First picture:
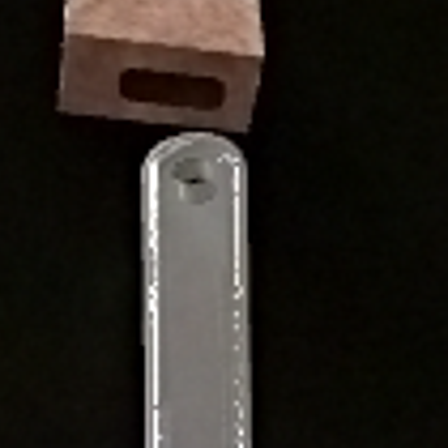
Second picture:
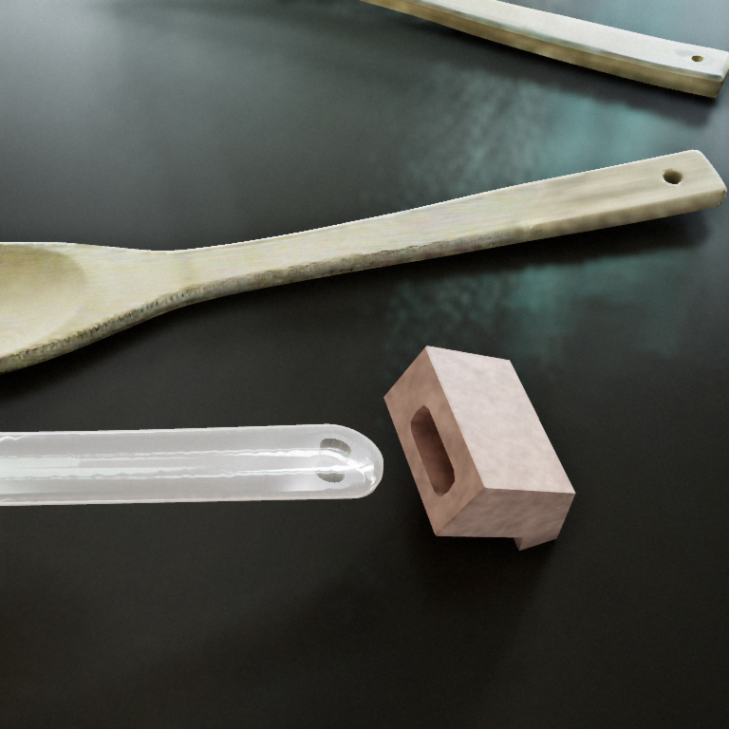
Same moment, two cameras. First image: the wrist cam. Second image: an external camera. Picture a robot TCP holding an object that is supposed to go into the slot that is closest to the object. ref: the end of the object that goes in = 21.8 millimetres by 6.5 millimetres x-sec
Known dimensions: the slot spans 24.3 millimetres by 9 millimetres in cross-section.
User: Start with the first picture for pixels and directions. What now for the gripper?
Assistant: Tilt the object's tail end 8.5° toward the camera, pivoting on its leading end. Twist it 16.6° clockwise, as seen from its tail end. Shift the object 4.2 mm left. Then slide it straight in.
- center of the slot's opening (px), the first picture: (173, 89)
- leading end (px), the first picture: (193, 139)
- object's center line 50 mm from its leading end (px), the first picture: (198, 331)
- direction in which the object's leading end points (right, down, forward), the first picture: [-0.06, -0.77, 0.64]
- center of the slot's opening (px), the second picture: (431, 450)
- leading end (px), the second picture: (378, 458)
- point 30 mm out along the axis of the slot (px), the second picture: (329, 441)
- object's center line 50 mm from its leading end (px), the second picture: (167, 467)
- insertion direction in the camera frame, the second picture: [0.82, 0.12, 0.56]
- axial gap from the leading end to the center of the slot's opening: 18.0 mm
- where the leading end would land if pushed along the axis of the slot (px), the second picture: (438, 463)
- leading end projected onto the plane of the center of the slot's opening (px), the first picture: (192, 90)
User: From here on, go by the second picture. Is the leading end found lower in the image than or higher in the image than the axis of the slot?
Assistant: lower
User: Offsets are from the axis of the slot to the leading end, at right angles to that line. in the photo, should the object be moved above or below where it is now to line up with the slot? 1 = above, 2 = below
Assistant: 1
